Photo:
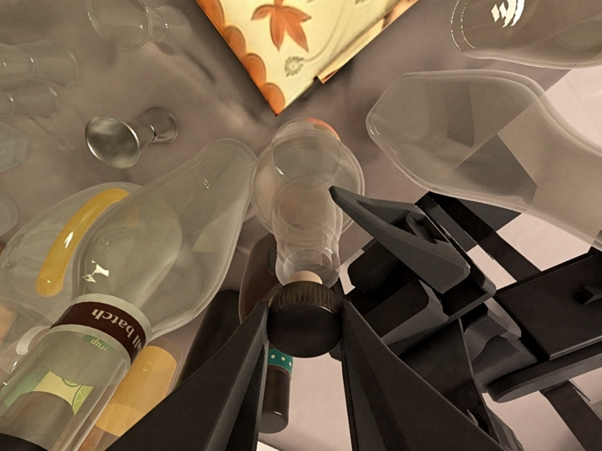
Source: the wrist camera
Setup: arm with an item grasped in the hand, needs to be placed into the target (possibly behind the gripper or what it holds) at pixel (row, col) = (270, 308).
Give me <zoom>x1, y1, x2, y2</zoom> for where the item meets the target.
<zoom>220, 230, 350, 360</zoom>
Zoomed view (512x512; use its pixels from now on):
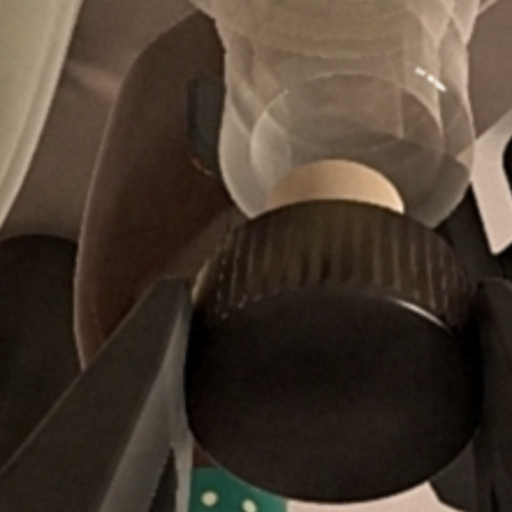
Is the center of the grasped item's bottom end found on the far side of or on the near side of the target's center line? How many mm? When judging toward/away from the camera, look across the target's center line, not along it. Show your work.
Leading end at (333, 210), target at (347, 159)
Gap along the axis ≈ 6.9 mm
Pushed straight in, it lands at (333, 171)
Its miss has a component of 12.1 px to the far side
Scale that way ≈ 6.88 px/mm
Offset = 12.1 / 6.88 = 1.8 mm
Answer: far side, 1.8 mm
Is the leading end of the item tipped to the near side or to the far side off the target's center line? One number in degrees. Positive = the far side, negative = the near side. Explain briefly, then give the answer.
If it were straight, the item would be seen about 40° from end-on
It's seen about 39° from end-on
Its rear end leans 40 - 39 = 1° to the near side, so its leading end points to the far side
Answer: 1
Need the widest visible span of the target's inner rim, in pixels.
197 px
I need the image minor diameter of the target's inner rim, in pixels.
158 px
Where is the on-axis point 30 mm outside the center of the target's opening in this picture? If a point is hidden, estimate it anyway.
(350, 358)
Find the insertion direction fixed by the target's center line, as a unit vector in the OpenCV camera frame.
[0.01, -0.47, 0.88]
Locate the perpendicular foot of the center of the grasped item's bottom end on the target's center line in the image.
(348, 197)
